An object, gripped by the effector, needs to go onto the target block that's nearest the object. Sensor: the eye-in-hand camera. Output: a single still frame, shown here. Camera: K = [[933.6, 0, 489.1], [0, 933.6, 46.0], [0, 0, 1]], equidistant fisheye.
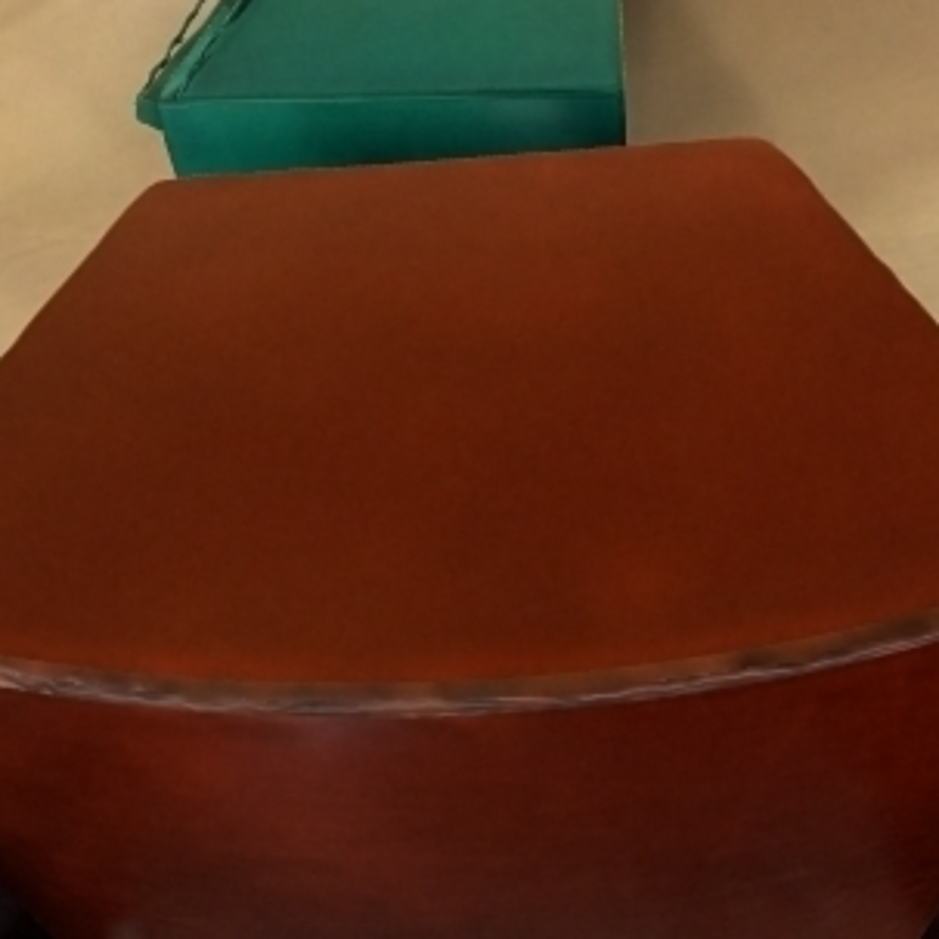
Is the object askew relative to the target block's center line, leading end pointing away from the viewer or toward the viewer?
away
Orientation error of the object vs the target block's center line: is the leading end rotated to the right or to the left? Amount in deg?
left, 4 degrees
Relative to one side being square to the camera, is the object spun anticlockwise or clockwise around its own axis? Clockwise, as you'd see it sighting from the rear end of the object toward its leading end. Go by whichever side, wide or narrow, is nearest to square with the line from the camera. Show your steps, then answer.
Across its leading end, its midline runs from (204, 423) to (756, 385)
Square to the camera, that would run from (202, 410) to (755, 397)
So it's rolled about 3° anticlockwise
=> anticlockwise
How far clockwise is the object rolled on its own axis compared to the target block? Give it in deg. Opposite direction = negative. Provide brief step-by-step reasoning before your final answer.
Across its leading end, its midline runs from (204, 423) to (756, 385)
Matched to the target block, that would run from (205, 424) to (756, 383)
So it's rolled about 1° clockwise
=> +1
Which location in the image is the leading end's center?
(478, 414)
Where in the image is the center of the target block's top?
(399, 283)
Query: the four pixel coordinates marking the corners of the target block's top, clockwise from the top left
(134, 98), (628, 85), (628, 423), (244, 411)
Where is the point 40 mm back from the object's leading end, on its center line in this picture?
(490, 807)
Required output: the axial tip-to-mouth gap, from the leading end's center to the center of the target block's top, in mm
14.8 mm
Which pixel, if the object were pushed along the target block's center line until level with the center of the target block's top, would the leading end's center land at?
(494, 301)
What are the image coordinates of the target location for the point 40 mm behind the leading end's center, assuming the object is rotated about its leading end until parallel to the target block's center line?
(415, 857)
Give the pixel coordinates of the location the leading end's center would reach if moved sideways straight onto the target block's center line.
(371, 393)
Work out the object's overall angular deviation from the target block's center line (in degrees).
16 degrees
